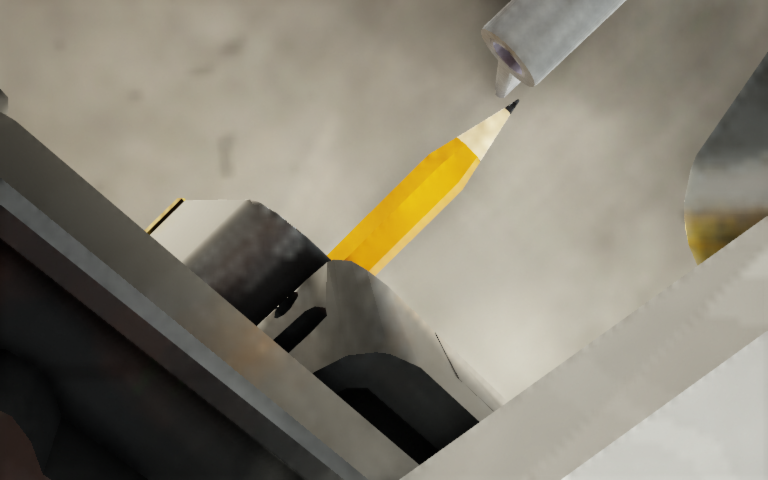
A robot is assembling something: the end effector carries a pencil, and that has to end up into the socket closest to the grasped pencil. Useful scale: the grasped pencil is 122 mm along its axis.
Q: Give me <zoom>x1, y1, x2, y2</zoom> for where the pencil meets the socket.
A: <zoom>370, 0, 660, 290</zoom>
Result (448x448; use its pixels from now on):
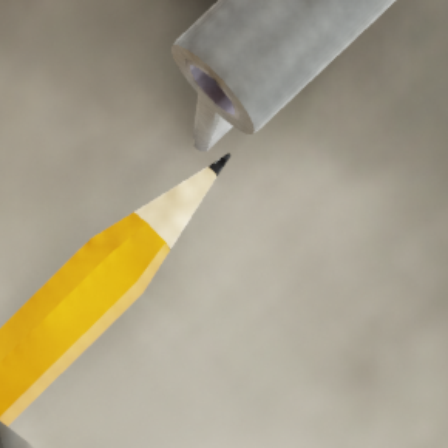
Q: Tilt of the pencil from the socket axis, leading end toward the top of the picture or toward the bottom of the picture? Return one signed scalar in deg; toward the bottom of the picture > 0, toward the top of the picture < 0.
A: -1
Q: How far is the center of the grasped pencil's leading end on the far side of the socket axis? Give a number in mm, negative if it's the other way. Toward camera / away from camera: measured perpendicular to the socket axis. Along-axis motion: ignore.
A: -7
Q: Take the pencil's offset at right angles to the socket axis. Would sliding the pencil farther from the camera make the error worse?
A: No
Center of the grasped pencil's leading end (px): [229, 154]
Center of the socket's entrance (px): [212, 90]
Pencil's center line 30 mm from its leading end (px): [19, 362]
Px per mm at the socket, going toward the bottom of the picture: 9.4
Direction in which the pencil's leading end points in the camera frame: [0.71, -0.70, -0.04]
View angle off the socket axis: 77°
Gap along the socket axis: 5 mm
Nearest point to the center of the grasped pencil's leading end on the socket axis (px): [179, 121]
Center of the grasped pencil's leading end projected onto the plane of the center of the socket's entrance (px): [264, 121]
